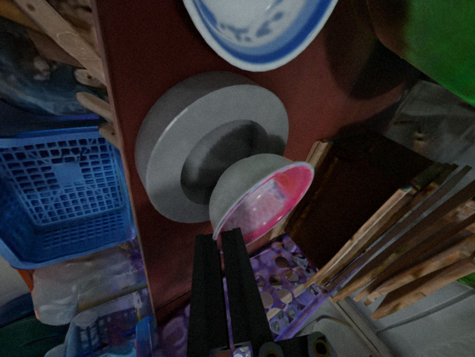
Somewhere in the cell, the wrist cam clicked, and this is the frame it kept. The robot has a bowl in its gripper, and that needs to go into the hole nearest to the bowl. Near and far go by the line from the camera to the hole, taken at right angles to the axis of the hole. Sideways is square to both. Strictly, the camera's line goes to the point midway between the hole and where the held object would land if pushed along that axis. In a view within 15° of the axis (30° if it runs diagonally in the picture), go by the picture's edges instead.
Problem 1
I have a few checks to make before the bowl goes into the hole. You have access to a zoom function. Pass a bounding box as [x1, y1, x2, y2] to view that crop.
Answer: [140, 50, 310, 220]
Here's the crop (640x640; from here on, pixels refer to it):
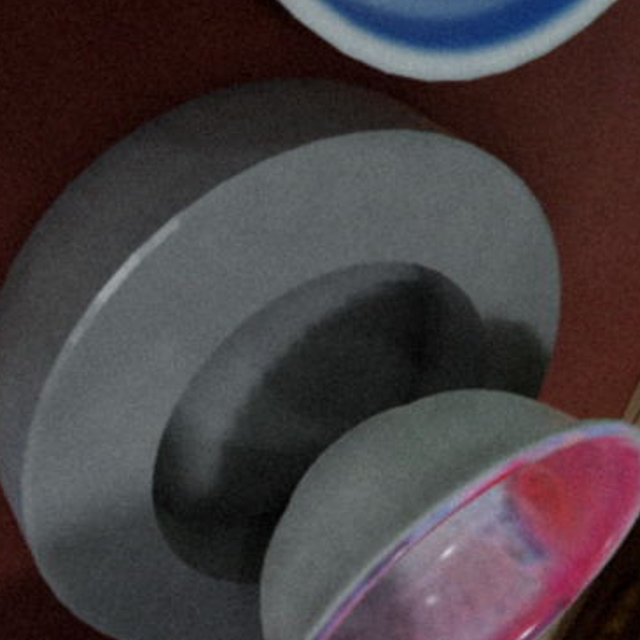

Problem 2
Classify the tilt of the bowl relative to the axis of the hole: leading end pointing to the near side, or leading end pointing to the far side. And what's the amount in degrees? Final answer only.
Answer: near side, 5°

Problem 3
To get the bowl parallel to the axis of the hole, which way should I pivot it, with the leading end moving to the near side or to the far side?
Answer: far side

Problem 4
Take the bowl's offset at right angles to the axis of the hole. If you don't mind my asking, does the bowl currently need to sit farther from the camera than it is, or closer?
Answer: closer
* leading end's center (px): (371, 485)
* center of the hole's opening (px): (336, 441)
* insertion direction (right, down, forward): [-0.55, -0.61, 0.57]
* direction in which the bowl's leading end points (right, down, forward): [-0.57, -0.65, 0.50]
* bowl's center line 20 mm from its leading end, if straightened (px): (428, 548)
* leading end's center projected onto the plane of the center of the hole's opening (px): (363, 476)
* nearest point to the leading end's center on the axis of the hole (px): (344, 450)
